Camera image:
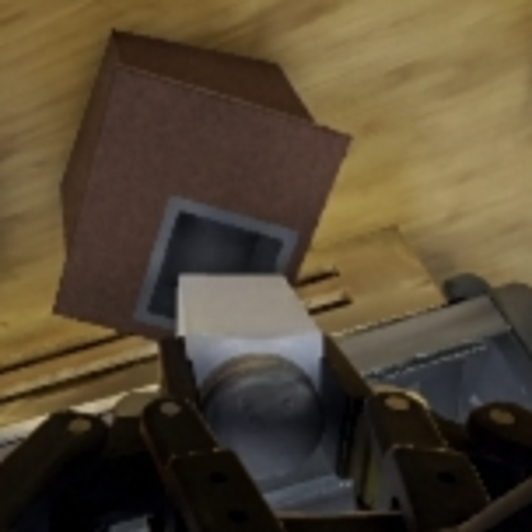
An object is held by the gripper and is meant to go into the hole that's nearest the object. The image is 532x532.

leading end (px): (228, 323)
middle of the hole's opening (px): (213, 277)
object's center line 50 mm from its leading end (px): (251, 394)
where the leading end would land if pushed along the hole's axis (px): (221, 302)

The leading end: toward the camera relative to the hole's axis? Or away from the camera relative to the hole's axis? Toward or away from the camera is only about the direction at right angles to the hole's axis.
away

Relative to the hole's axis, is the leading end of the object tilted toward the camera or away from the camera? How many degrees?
away, 1°

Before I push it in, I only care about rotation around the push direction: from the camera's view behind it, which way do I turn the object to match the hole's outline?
Clockwise
